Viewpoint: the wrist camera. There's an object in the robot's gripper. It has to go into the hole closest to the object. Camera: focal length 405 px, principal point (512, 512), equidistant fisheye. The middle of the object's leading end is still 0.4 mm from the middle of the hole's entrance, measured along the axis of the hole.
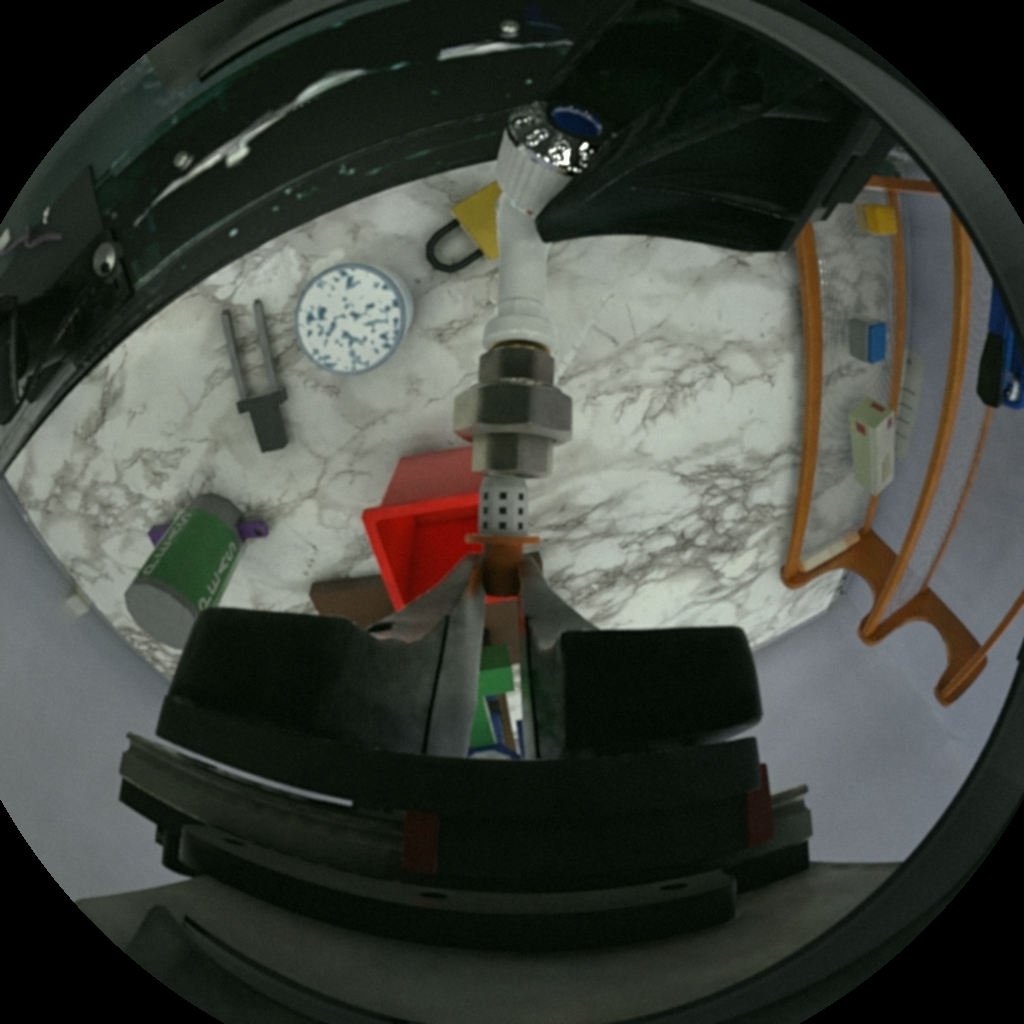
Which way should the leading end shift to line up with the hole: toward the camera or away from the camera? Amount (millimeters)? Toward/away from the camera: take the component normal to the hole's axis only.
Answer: Hard to tell from this view: somewhere between 22.0 mm toward and 4.0 mm toward. A closer look or another angle would help.
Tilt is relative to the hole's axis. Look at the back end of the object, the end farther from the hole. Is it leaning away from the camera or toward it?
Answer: Toward it
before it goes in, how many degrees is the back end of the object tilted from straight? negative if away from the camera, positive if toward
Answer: +3°
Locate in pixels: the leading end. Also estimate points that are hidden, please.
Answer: (504, 478)
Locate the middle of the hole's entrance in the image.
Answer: (512, 476)
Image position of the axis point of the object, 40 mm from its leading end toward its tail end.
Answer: (502, 590)
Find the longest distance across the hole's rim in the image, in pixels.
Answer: 56 px
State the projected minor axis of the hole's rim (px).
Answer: 4 px
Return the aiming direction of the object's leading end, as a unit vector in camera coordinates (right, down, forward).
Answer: [0.02, -1.00, 0.05]
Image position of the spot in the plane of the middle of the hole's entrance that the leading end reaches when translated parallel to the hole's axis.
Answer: (504, 477)
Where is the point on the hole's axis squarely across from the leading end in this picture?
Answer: (512, 477)
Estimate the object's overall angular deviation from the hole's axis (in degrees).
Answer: 3 deg
